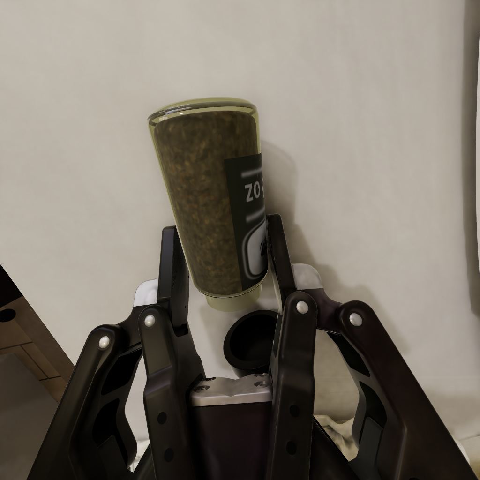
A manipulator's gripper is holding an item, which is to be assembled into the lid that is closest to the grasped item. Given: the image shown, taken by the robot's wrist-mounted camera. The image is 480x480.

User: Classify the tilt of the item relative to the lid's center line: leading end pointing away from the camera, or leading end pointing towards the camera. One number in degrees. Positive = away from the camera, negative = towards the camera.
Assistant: 13

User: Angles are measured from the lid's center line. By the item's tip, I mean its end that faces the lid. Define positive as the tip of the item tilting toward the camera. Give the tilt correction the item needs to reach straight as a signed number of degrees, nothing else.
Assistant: 13

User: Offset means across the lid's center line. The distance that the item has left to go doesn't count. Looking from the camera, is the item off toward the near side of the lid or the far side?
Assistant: Far side

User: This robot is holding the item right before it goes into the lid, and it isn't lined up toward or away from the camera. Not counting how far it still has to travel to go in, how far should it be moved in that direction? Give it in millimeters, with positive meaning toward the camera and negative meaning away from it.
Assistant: +3.3 mm

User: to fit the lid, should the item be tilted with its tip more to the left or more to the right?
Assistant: right

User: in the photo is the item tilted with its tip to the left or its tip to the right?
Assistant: left
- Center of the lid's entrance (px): (254, 334)
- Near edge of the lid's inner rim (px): (265, 356)
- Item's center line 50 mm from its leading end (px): (219, 210)
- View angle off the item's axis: 49 deg
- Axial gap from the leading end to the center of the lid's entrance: 34.2 mm
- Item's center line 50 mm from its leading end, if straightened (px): (196, 214)
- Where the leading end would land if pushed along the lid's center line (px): (253, 330)
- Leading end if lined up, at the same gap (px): (233, 292)
